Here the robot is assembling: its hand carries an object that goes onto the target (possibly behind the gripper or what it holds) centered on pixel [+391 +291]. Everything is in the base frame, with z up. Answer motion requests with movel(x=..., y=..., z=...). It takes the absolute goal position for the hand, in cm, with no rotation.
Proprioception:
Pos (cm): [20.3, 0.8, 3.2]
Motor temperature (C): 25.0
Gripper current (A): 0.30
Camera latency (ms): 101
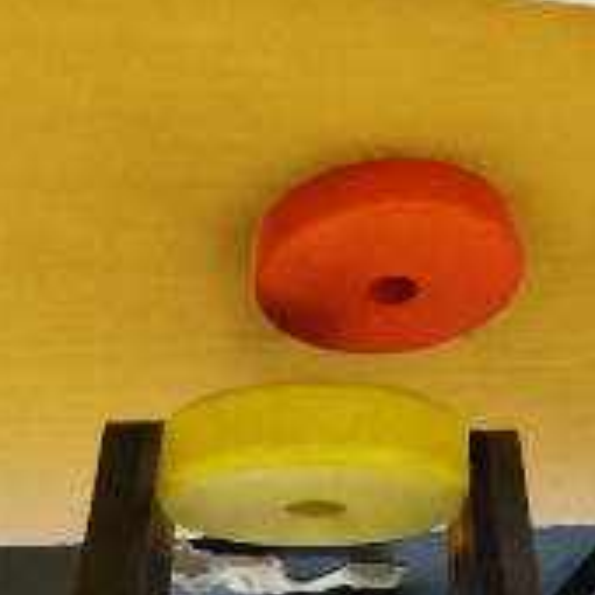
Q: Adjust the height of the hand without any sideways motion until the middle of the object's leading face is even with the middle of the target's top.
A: movel(x=20.3, y=0.8, z=1.1)
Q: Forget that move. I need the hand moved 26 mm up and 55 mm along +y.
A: movel(x=20.3, y=6.3, z=5.8)
